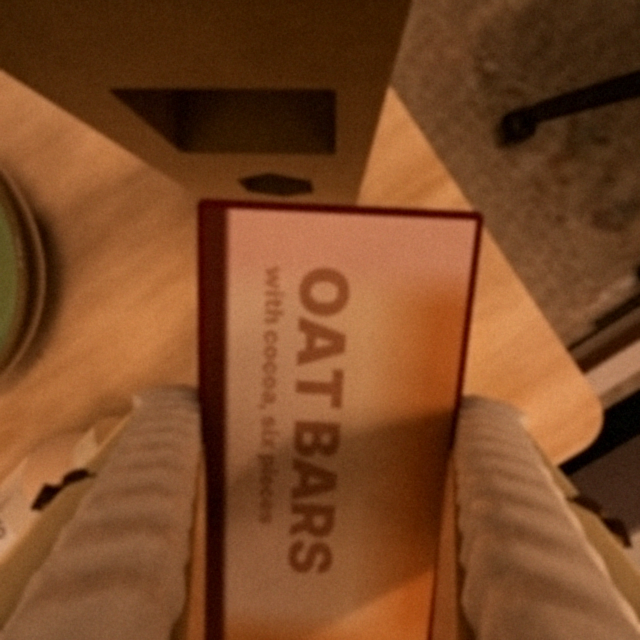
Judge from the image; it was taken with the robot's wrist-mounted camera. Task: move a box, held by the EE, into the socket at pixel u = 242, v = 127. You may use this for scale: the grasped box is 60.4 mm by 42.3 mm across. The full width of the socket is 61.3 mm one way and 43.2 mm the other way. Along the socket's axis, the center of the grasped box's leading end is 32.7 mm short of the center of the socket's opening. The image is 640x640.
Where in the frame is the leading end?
(337, 219)
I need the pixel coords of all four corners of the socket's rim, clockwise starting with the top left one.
(105, 88), (336, 88), (335, 154), (181, 153)
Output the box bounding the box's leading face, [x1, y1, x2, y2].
[194, 196, 488, 234]
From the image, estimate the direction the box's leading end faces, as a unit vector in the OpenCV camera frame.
[0.05, -0.99, -0.15]
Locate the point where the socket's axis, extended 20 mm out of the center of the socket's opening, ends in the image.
(242, 191)
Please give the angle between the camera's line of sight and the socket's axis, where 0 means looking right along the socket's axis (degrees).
67
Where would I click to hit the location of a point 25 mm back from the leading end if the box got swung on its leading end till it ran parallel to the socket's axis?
(334, 312)
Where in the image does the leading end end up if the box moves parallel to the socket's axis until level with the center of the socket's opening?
(341, 89)
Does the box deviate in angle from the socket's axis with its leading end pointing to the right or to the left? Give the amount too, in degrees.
1° right
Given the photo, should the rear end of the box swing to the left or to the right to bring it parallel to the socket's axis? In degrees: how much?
1° right
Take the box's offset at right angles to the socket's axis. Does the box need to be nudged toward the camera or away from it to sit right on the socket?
Away from it
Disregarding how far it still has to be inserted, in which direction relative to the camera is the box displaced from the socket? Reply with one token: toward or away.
toward
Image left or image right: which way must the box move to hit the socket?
Image left
